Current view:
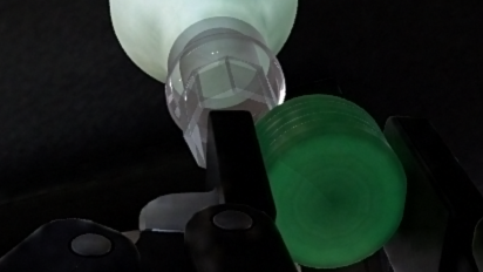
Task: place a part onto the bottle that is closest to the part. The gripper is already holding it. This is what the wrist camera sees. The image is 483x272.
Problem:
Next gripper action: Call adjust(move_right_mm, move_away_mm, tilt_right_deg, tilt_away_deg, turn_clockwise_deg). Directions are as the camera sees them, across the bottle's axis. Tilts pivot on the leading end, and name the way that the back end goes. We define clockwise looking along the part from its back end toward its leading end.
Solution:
adjust(-12.0, 2.7, -2, 10, 0)
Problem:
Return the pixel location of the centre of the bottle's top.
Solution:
[235, 133]
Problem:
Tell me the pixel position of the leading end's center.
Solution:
[311, 159]
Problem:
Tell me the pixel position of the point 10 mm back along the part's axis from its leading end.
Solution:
[322, 182]
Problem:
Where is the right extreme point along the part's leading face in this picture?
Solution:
[381, 138]
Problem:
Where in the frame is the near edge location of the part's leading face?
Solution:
[292, 95]
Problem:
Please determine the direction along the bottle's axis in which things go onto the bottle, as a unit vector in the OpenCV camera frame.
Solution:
[-0.03, -0.51, 0.86]
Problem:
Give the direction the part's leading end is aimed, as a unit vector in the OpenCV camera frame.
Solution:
[0.00, -0.35, 0.93]
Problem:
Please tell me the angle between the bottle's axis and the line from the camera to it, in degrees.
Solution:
31
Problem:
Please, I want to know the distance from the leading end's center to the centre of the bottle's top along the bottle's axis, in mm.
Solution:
20.4
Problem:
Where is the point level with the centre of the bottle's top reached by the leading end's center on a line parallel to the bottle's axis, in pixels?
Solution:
[291, 104]
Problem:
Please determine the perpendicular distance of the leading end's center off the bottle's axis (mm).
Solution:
12.3
